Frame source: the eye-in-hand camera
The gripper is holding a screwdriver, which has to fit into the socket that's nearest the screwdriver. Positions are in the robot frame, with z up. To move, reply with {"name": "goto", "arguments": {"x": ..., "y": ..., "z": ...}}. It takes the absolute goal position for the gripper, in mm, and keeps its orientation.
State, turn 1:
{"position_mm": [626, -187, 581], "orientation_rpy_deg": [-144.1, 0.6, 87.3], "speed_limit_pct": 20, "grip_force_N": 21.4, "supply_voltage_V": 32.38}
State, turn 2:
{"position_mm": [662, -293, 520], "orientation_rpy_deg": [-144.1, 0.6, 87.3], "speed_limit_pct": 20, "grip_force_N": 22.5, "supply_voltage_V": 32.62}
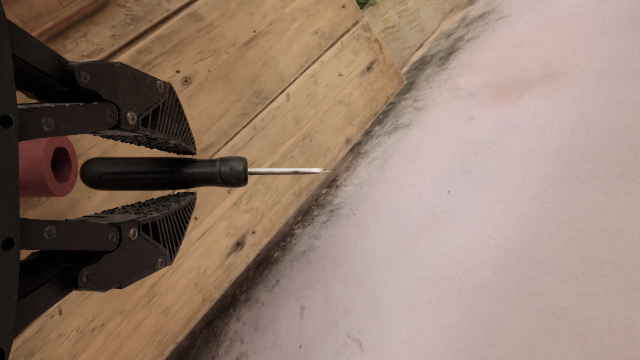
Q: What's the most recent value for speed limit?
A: 20%

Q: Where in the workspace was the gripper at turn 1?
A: [626, -187, 581]
